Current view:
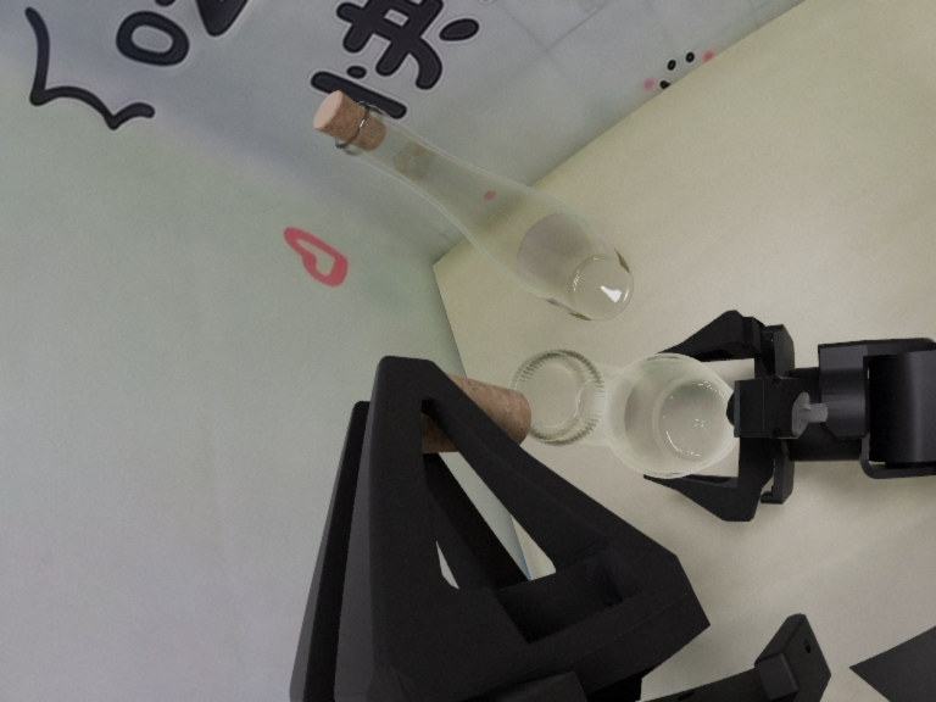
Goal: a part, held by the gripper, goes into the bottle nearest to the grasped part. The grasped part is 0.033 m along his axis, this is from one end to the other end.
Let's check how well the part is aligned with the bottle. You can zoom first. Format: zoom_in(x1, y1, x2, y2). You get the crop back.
zoom_in(390, 270, 630, 510)
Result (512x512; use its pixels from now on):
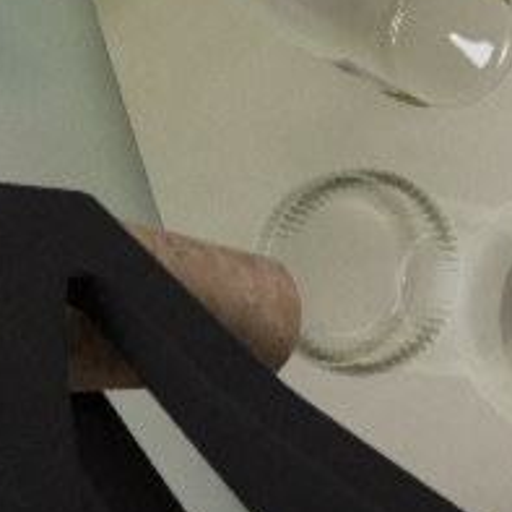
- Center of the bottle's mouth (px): x=326, y=266

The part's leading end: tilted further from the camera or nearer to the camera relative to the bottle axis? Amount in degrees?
Nearer, 21°

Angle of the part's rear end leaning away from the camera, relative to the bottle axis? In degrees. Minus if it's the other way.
21
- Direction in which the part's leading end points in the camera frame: [0.86, 0.16, 0.48]
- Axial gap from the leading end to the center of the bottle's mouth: 12 mm
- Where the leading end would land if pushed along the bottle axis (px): x=310, y=323

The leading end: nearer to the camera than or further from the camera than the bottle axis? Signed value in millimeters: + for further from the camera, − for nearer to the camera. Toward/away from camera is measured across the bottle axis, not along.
1

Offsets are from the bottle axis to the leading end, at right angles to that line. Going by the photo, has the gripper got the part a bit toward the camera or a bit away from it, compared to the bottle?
A bit away from the camera, 1 mm.
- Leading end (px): x=265, y=320

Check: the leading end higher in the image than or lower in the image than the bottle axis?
Lower

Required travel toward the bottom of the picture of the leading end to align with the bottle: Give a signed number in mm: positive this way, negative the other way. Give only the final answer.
-8
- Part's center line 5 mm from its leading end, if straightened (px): x=245, y=318
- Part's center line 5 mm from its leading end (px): x=235, y=317
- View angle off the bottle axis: 30°
